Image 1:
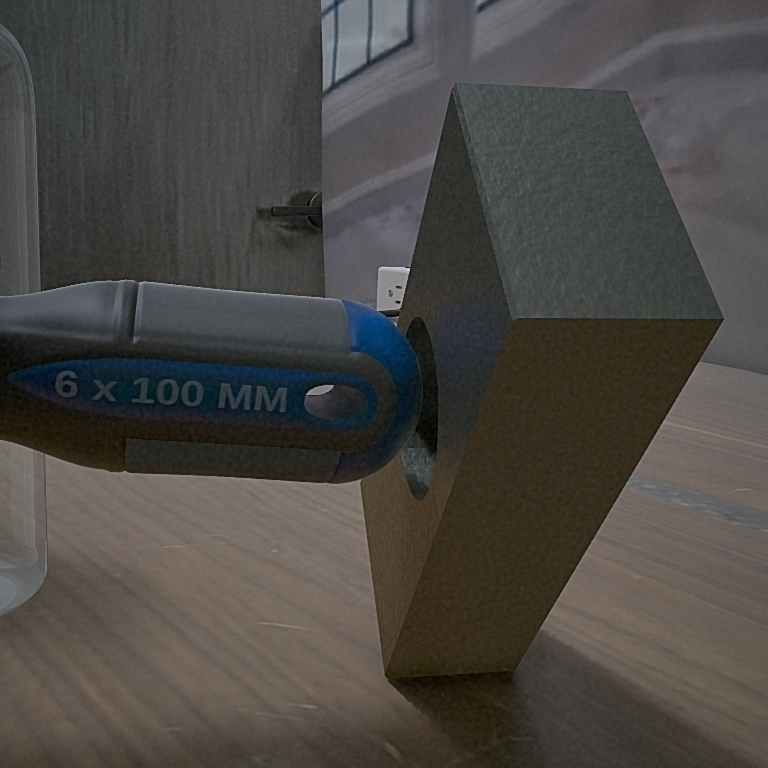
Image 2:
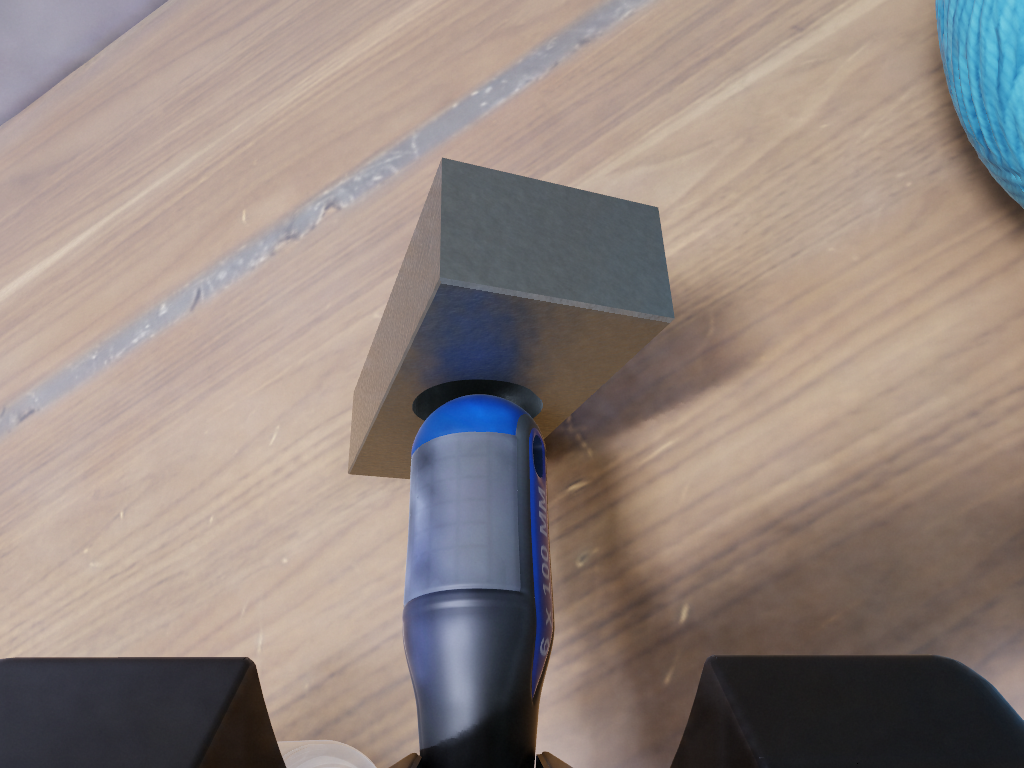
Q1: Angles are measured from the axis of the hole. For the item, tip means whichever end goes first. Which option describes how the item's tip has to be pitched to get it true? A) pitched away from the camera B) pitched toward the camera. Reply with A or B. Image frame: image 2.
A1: B

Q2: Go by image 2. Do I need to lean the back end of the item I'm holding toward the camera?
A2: No.

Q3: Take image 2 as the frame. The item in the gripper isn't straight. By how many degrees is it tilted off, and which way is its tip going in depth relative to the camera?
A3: 5°, tip away from the camera

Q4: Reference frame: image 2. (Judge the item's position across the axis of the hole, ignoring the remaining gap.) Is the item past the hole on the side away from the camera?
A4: No

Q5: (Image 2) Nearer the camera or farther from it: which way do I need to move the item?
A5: Farther from it.
